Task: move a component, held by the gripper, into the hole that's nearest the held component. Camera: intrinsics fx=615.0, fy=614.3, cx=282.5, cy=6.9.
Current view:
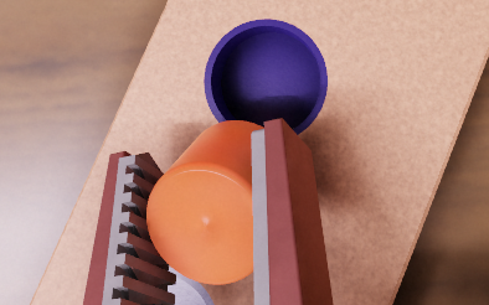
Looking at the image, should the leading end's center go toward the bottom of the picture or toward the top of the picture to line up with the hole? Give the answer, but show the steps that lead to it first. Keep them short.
Leading end at (241, 174), hole at (265, 80)
Gap along the axis ≈ 5.1 mm
Pushed straight in, it lands at (244, 172)
Its miss has a component of 91.5 px toward the bottom of the picture
Scale that way ≈ 4.06 px/mm
Offset = 91.5 / 4.06 = 22.5 mm
=> Up
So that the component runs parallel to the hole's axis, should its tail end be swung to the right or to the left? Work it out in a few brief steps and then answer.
Leading end at (241, 174)
20 mm back along its center line: (213, 215)
If it were straight, that would be at (227, 185)
The difference has a component of 14.4 px to the left
At about 4.76 px/mm, that's 14.4 / 4.76 = 3.0 mm
Its tail end leans asin(3.0 / 20) = 9° that way, so its leading end points to the right
=> Right
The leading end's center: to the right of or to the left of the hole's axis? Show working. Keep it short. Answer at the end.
Leading end at (241, 174), hole at (265, 80)
Gap along the axis ≈ 5.1 mm
Pushed straight in, it lands at (244, 172)
Its miss has a component of 20.7 px to the left
Scale that way ≈ 3.97 px/mm
Offset = 20.7 / 3.97 = 5.2 mm
=> Left
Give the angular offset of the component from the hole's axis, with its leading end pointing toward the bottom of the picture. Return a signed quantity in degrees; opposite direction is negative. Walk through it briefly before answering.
Leading end at (241, 174)
20 mm back along its center line: (213, 215)
If it were straight, that would be at (227, 185)
The difference has a component of 31.5 px toward the bottom of the picture
At about 4.98 px/mm, that's 31.5 / 4.98 = 6.3 mm
Its tail end leans asin(6.3 / 20) = 18° that way, so its leading end points toward the top of the picture
=> -18
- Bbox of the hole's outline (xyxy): [211, 26, 320, 136]
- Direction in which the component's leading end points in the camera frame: [0.22, -0.17, 0.96]
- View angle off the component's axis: 30°
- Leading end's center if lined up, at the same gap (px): (263, 79)
